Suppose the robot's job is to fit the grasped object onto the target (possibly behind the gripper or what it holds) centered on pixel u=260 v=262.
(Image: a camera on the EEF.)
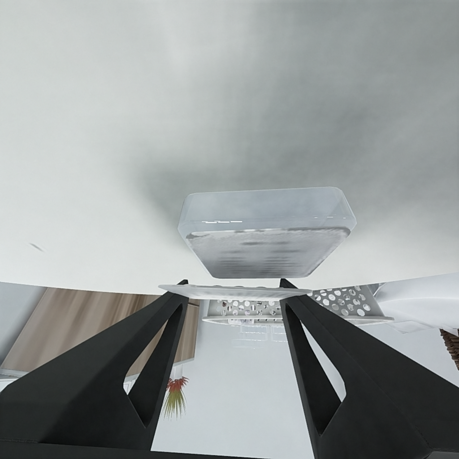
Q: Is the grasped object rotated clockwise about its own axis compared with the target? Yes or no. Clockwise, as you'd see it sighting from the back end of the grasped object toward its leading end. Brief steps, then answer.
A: Across its leading end, its midline runs from (189, 288) to (277, 291)
Matched to the target, that would run from (191, 289) to (278, 290)
So it's rolled about 7° clockwise
Answer: yes

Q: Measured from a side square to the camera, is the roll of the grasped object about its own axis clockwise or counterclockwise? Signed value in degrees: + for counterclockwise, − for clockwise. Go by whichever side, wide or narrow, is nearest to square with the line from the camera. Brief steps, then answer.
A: Across its leading end, its midline runs from (189, 288) to (277, 291)
Square to the camera, that would run from (190, 288) to (277, 291)
So it's rolled about 1° clockwise
Answer: -1

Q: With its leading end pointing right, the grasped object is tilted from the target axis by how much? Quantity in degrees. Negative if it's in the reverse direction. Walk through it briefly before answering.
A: Leading end at (233, 290)
10 mm back along its center line: (232, 309)
If it were straight, that would be at (233, 309)
The difference has a component of 0.2 px left
At about 1.82 px/mm, that's 0.2 / 1.82 = 0.1 mm
Its back end leans asin(0.1 / 10) = 1° that way, so its leading end points right
Answer: 1

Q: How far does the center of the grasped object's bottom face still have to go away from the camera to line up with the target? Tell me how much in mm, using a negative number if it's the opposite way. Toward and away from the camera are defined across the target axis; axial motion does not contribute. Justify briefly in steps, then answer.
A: Leading end at (233, 290), target at (260, 262)
Gap along the axis ≈ 11.8 mm
Pushed straight on, it lands at (233, 270)
Its miss has a component of 7.8 px away from the camera
Scale that way ≈ 0.59 px/mm
Offset = 7.8 / 0.59 = 13.2 mm
Answer: -13.2

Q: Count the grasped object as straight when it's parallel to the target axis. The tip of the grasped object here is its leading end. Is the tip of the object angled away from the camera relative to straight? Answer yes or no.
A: no

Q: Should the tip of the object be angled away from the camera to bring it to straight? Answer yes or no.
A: yes

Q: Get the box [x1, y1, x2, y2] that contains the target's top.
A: [179, 225, 360, 279]

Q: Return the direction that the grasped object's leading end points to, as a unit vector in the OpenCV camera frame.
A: [0.03, -0.89, 0.46]
